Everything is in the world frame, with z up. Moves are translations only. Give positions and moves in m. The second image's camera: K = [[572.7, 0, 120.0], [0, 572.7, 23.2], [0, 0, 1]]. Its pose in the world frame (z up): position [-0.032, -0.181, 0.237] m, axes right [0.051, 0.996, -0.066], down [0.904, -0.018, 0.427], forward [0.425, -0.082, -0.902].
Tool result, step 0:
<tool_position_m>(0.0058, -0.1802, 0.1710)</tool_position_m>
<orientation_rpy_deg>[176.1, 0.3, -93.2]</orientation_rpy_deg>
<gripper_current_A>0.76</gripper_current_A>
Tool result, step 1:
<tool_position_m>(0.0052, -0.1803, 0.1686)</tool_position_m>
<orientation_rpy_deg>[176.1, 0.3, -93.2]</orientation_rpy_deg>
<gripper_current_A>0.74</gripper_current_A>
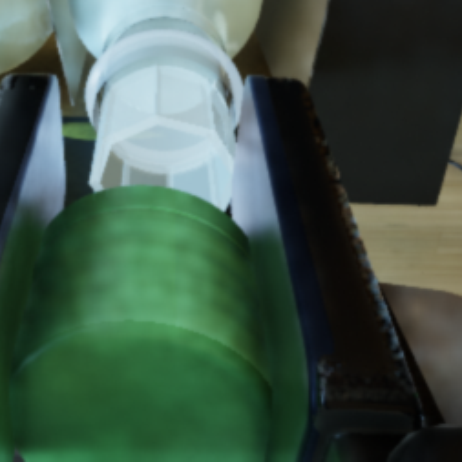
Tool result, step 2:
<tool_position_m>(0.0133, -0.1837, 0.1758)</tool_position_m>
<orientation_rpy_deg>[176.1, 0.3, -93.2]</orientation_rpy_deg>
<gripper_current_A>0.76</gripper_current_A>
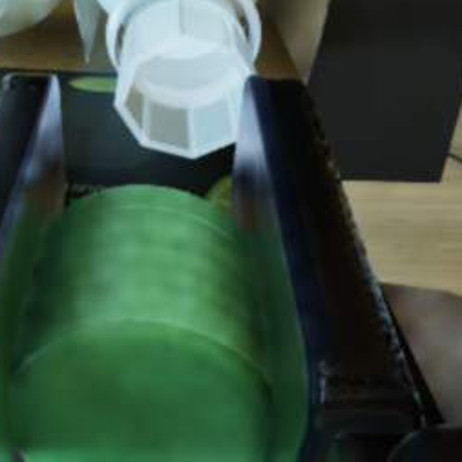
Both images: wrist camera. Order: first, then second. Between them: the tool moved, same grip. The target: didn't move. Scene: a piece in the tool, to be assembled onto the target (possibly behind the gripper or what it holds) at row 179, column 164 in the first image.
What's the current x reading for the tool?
0.0133 m
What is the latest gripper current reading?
0.76 A
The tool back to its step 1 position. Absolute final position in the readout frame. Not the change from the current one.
(0.0052, -0.1803, 0.1686)
